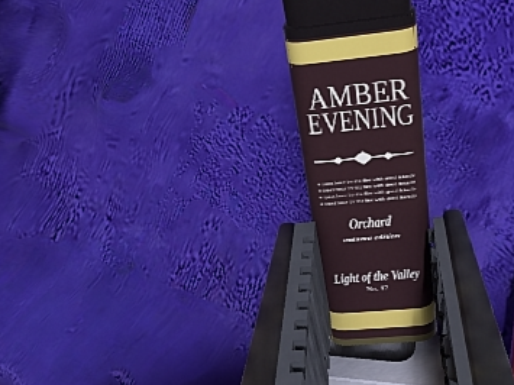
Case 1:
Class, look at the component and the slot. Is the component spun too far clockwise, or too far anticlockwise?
anticlockwise

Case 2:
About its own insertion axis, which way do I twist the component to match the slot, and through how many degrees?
Clockwise, through 10 degrees.

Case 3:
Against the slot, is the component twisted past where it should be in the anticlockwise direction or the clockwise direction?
anticlockwise

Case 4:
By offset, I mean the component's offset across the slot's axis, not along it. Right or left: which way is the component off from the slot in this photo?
It's off to the right.

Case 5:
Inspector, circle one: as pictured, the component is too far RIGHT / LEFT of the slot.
Right

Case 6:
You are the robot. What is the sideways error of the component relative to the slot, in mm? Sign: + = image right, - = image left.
+5 mm

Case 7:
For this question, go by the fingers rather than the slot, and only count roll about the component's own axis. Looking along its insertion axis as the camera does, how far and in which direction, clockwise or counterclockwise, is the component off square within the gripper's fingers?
It's 2° counterclockwise off square in the fingers.

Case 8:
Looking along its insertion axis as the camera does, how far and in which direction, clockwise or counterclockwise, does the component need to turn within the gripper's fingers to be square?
It needs to turn 2° clockwise in the fingers.

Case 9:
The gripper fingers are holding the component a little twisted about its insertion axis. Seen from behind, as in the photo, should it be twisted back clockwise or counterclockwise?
Clockwise

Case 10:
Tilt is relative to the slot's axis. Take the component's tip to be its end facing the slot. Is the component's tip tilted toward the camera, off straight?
Yes.

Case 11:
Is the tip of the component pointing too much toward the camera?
Yes

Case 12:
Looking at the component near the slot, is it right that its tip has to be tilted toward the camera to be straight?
No
